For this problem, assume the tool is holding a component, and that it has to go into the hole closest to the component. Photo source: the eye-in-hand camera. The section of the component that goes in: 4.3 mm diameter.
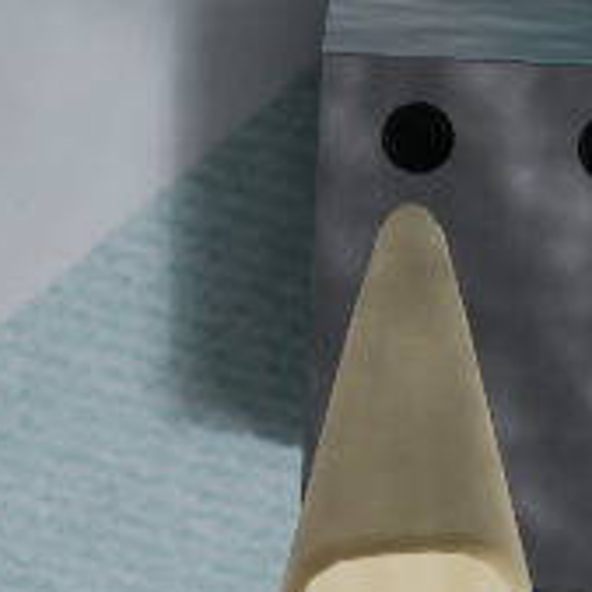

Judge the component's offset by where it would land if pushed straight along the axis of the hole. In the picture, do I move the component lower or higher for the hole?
Move it higher in the picture.
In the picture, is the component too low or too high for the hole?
It's too low in the picture.
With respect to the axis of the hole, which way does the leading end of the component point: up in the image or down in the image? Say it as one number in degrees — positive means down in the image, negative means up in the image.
12.5
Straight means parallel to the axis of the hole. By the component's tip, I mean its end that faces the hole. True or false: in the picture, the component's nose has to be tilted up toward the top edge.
True
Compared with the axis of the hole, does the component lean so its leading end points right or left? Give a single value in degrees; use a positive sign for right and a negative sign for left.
-0.4
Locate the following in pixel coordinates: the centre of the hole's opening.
x=418, y=138
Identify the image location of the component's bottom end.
x=410, y=226
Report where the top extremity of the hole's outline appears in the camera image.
x=418, y=101
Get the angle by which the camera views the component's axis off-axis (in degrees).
2.4°
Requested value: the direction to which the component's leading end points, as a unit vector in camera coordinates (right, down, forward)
[0.07, -0.06, 1.00]
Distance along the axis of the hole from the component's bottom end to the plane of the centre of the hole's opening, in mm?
Unclear when looking along the axis: about 16 to 47 mm. A side view would settle it.
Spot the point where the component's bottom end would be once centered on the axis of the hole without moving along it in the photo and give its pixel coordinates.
x=415, y=206
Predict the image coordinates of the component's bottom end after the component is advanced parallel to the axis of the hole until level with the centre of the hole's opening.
x=413, y=157
